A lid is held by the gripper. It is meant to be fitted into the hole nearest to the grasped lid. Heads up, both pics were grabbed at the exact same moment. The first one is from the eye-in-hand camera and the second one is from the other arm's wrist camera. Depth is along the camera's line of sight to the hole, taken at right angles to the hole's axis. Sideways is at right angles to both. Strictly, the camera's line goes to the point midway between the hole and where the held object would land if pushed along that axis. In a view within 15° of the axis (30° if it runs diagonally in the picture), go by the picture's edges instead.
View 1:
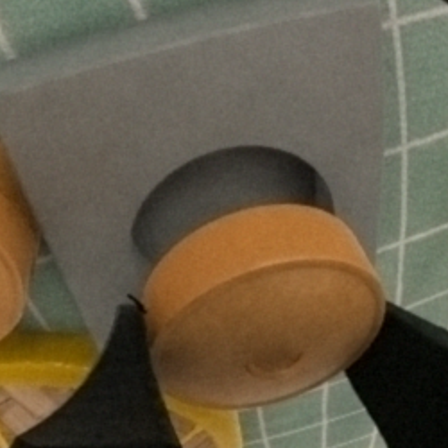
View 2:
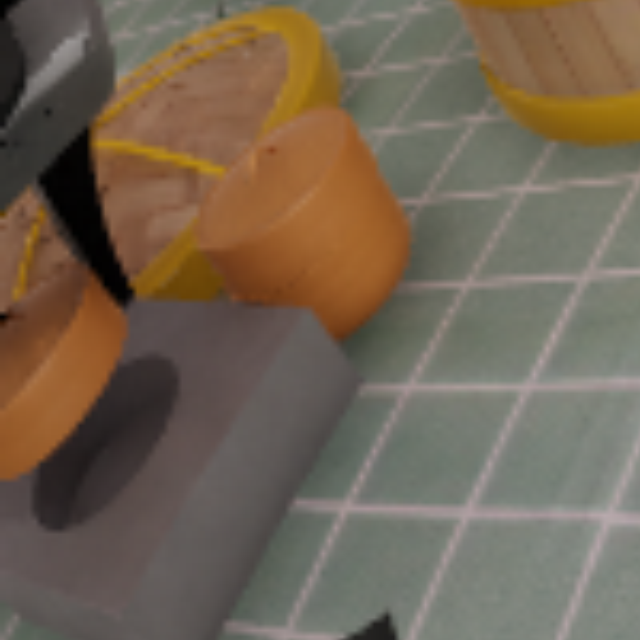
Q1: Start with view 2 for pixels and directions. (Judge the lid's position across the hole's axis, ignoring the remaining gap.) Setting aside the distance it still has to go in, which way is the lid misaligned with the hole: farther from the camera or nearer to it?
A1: Farther
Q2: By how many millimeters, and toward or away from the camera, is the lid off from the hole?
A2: 3.3 mm away from the camera.
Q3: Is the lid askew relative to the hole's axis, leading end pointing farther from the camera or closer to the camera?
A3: closer
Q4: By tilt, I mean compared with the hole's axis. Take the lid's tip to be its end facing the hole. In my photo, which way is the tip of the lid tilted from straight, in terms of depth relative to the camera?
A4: Toward the camera
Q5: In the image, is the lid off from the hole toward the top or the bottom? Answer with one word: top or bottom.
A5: bottom
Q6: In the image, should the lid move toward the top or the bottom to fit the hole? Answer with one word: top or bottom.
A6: top
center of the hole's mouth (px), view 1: (235, 241)
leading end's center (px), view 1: (255, 296)
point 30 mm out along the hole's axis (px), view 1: (260, 317)
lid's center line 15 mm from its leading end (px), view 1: (269, 340)
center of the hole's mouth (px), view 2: (103, 439)
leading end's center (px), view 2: (55, 392)
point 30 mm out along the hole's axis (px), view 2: (39, 361)
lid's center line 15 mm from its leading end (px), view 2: (21, 352)
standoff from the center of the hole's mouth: 19.1 mm
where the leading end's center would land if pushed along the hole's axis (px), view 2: (96, 441)
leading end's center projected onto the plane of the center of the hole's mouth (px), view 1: (240, 250)
